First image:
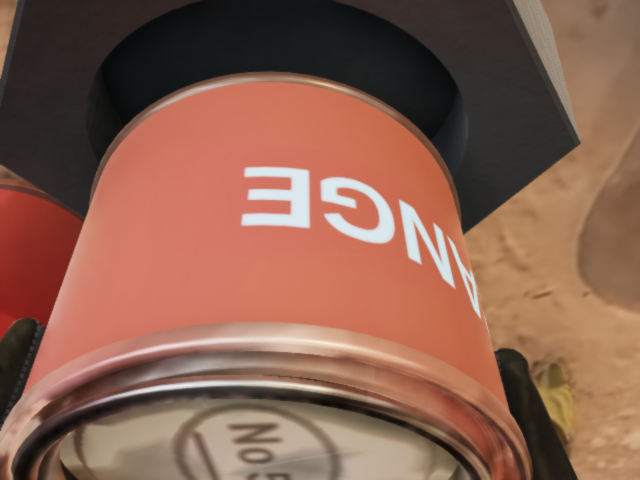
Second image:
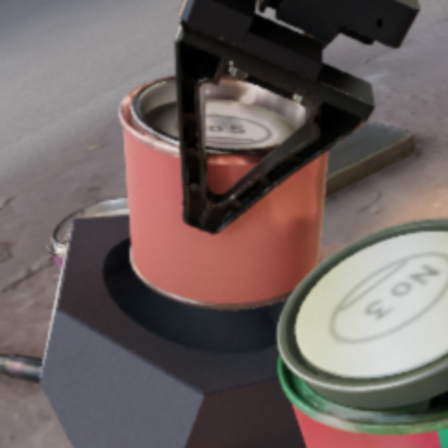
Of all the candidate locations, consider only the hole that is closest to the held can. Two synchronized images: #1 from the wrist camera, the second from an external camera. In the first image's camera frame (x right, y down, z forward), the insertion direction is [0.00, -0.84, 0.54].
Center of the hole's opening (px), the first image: [278, 150]
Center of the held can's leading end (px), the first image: [277, 236]
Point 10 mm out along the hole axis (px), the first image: [277, 185]
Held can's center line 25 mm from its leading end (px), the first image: [271, 322]
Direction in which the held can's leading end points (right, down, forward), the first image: [0.00, -0.66, 0.75]
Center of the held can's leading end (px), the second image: [225, 254]
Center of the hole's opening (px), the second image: [200, 288]
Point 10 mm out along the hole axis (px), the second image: [206, 269]
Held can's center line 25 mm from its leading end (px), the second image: [227, 202]
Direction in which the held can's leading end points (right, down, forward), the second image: [-0.03, 0.80, 0.60]
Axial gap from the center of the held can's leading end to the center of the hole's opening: 1.97 cm
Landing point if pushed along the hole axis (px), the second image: [213, 291]
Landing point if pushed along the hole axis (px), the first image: [280, 166]

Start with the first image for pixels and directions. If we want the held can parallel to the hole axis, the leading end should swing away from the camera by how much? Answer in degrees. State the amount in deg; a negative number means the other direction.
-15

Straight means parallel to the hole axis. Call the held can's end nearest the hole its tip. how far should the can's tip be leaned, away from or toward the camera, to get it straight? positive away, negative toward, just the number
-15°

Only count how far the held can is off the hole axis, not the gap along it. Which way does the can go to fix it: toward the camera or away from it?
Toward the camera, 5.6 mm.

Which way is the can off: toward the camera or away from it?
Away from the camera, 5.6 mm.

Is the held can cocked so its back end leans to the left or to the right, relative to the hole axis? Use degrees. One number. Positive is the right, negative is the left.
-1

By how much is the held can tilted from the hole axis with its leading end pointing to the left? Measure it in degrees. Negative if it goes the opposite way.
-1
